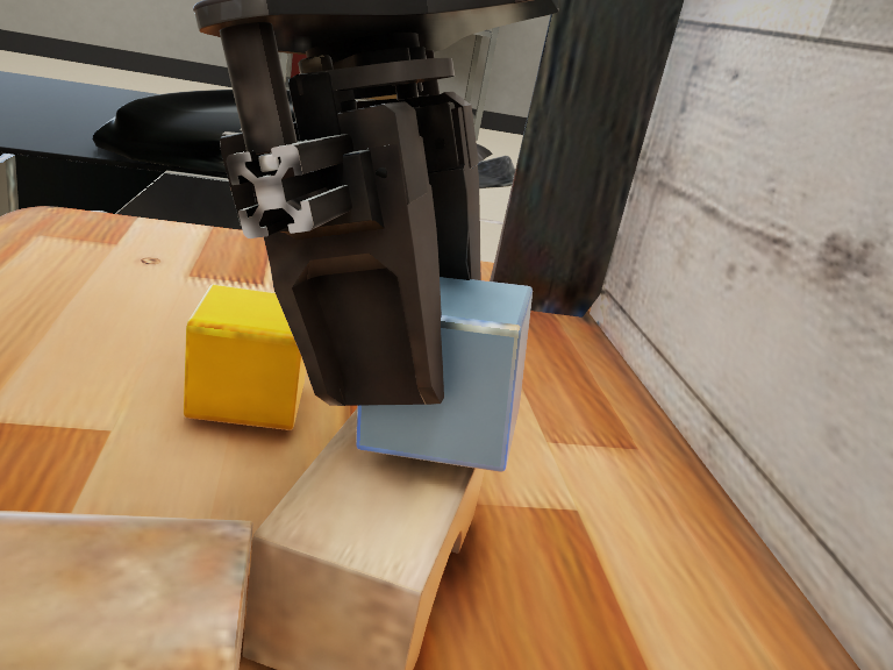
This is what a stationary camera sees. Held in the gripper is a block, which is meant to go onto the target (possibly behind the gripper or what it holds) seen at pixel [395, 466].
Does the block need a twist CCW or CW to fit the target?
It needs a 4° twist CW.
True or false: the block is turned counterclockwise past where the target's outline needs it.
True
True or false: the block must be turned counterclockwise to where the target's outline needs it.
False
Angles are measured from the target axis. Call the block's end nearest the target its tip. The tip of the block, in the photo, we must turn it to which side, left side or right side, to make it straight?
left
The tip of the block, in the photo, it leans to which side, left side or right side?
right
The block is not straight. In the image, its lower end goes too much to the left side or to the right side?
right
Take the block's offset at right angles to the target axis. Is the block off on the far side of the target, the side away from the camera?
Yes
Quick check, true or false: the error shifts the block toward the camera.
False
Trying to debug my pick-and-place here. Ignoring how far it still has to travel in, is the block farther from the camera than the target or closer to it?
Farther
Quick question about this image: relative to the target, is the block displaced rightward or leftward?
It's displaced rightward.
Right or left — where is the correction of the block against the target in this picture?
Left
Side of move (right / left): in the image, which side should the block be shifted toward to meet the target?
Left
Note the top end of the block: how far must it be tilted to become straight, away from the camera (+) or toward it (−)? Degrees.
-4°
